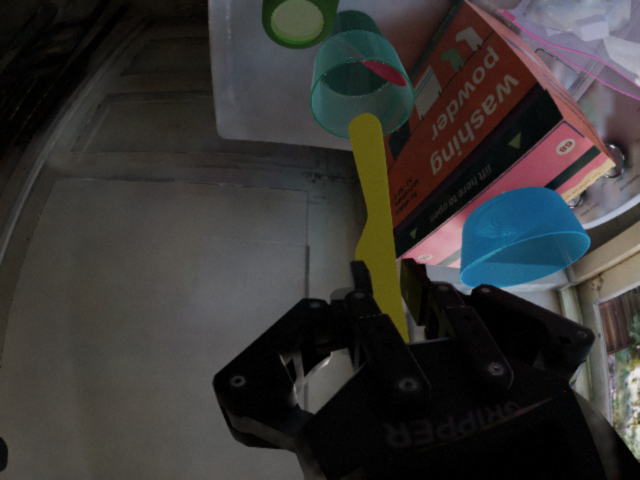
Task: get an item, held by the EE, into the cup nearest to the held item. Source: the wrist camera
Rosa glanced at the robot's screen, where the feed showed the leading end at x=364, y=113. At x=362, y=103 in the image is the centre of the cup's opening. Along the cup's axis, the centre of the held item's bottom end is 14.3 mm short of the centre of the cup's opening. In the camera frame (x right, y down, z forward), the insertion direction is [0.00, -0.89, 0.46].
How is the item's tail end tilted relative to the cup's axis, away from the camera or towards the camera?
away
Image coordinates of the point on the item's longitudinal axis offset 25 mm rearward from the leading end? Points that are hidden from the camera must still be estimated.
x=368, y=136
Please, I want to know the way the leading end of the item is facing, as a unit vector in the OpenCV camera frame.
[-0.02, -0.91, 0.41]
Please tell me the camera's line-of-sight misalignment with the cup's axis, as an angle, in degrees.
37.6
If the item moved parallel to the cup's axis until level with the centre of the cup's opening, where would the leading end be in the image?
x=362, y=103
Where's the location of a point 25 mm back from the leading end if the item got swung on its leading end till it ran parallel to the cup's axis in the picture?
x=367, y=135
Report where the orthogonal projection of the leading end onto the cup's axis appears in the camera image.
x=364, y=114
